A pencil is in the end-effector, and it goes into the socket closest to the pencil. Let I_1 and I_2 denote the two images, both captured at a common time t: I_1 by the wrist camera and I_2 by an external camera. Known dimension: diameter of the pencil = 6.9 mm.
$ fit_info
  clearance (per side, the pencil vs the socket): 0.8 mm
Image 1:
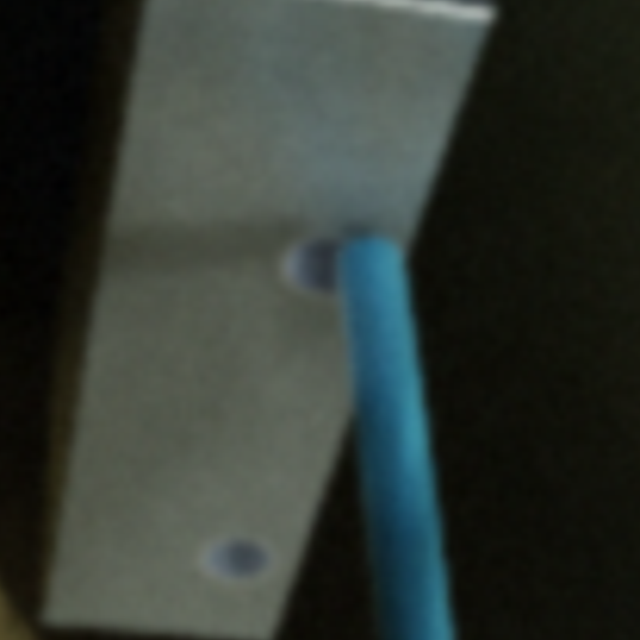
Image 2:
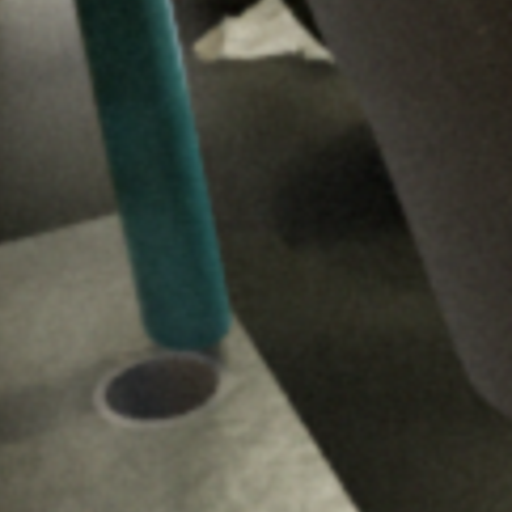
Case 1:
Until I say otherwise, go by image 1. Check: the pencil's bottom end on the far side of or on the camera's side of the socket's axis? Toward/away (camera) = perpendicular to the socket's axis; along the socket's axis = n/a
camera's side
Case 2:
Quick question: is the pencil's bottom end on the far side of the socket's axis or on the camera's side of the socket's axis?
camera's side
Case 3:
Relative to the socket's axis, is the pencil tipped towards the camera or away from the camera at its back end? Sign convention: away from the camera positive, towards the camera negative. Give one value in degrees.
5.1
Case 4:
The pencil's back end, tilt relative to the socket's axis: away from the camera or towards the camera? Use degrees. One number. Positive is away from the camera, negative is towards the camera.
5.1
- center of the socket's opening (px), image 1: (327,266)
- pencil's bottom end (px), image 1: (368,252)
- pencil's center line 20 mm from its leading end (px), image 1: (388,405)
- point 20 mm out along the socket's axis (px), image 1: (331,407)
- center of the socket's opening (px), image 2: (160,387)
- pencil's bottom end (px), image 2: (188,333)
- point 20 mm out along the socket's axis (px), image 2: (84,138)
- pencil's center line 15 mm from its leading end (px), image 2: (152,157)
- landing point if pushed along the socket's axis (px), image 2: (193,349)
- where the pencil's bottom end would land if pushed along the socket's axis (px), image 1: (368,243)
